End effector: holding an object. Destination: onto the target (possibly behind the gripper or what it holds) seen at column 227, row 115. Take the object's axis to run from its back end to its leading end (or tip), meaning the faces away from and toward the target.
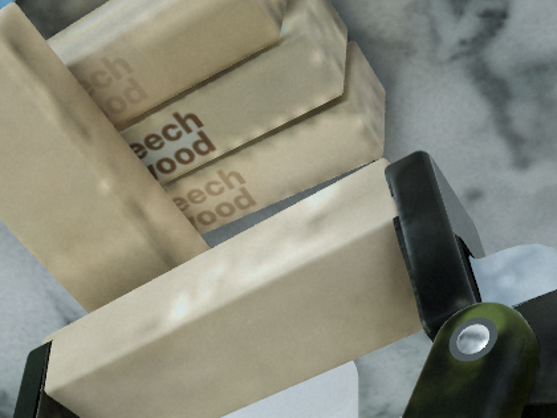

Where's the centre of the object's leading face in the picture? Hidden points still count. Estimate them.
(235, 295)
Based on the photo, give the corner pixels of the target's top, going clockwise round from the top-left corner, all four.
(118, 132), (303, 30), (346, 96), (164, 186)
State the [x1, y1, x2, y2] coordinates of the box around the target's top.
[118, 30, 346, 186]
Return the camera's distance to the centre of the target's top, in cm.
16.5 cm
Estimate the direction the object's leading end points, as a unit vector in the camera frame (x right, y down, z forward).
[0.01, -0.69, 0.73]
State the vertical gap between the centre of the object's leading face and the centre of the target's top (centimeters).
2.35 cm
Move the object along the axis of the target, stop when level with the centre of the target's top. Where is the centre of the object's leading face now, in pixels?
(250, 216)
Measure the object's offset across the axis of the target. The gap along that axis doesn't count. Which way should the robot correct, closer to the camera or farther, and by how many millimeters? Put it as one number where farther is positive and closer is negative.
-22.9 mm
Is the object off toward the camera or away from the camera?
away from the camera
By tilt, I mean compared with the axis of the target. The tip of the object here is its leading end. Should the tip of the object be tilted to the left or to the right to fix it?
The tip should be tilted to the right.
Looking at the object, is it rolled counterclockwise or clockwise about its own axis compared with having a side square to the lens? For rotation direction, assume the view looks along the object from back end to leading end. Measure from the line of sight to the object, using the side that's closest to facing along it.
counterclockwise
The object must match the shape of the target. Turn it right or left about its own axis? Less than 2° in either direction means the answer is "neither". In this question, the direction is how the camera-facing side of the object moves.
neither
